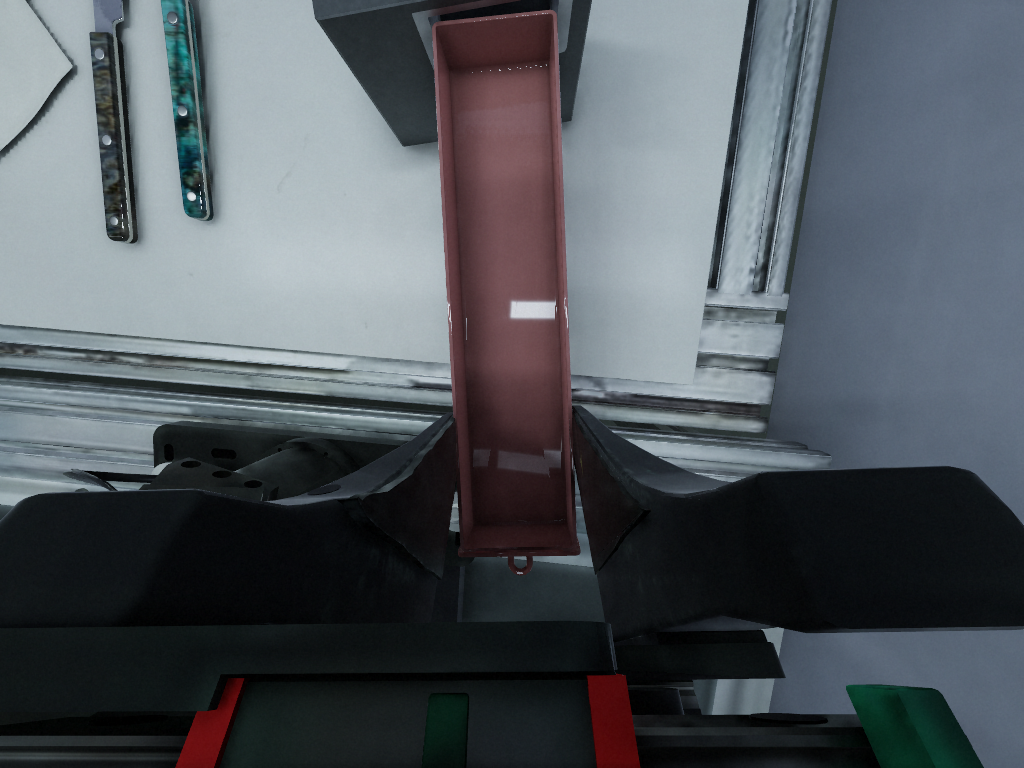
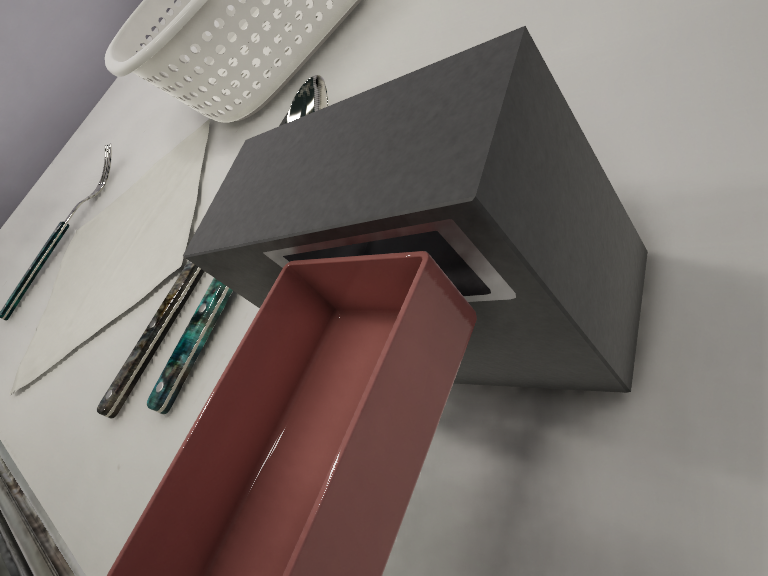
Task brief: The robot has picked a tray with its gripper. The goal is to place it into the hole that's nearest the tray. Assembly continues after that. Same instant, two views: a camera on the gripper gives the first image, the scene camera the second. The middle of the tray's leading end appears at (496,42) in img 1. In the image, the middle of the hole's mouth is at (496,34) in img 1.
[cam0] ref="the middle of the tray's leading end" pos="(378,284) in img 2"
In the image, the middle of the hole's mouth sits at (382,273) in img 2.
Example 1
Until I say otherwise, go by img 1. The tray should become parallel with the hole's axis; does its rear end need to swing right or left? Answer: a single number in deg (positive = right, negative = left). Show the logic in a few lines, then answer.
Leading end at (496,42)
50 mm back along its center line: (502,172)
If it were straight, that would be at (510,175)
The difference has a component of 7.1 px left
At about 2.45 px/mm, that's 7.1 / 2.45 = 2.9 mm
Its rear end leans asin(2.9 / 50) = 3° that way, so its leading end points right
Final answer: 3
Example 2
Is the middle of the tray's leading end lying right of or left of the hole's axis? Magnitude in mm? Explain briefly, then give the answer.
Leading end at (496,42), hole at (496,34)
Gap along the axis ≈ 2.8 mm
Pushed straight in, it lands at (495,34)
Its miss has a component of 0.4 px left
Scale that way ≈ 2.53 px/mm
Offset = 0.4 / 2.53 = 0.2 mm
Final answer: left, 0.2 mm
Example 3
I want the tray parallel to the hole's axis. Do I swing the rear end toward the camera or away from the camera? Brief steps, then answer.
Leading end at (496,42)
50 mm back along its center line: (502,172)
If it were straight, that would be at (510,175)
The difference has a component of 4.1 px toward the camera
At about 1.14 px/mm, that's 4.1 / 1.14 = 3.6 mm
Its rear end leans asin(3.6 / 50) = 4° that way, so its leading end points away from the camera
Final answer: away
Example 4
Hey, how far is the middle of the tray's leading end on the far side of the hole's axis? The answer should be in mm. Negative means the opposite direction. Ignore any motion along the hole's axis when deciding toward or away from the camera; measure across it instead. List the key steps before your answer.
Img 1: leading end at (496,42), hole at (496,34)
Img 2: leading end at (378,284), hole at (382,273)
Let g be the gap along the axis, d the offset away from img 1's camera, and s the offset to the right in img 1
s ≈ -0.2 mm
In img 1 it looks 2.3 mm out along the axis: 0.79 g + 0.61 d = 2.3
In img 2 it looks 0.0 mm across the axis (right is positive): 0.72 d + 0.69 s = 0.0
Solving: g = 2.8 mm, d = 0.2 mm
Final answer: 0.2
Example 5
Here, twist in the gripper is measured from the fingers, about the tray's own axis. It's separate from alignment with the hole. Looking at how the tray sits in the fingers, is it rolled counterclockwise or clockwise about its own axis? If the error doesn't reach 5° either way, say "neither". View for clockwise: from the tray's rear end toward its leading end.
neither
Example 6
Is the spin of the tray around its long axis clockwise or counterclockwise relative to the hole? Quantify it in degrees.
clockwise, 1°
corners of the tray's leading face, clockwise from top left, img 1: (432,21), (556,8), (552,60), (446,71)
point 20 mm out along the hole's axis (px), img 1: (501,89)
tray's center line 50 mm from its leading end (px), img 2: (280,490)
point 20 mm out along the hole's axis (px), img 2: (355,349)
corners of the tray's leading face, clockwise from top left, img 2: (287,260), (430,249), (482,311), (340,309)
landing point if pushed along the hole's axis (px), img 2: (382,274)
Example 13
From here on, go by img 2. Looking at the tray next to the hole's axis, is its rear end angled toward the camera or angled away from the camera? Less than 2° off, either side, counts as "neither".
neither
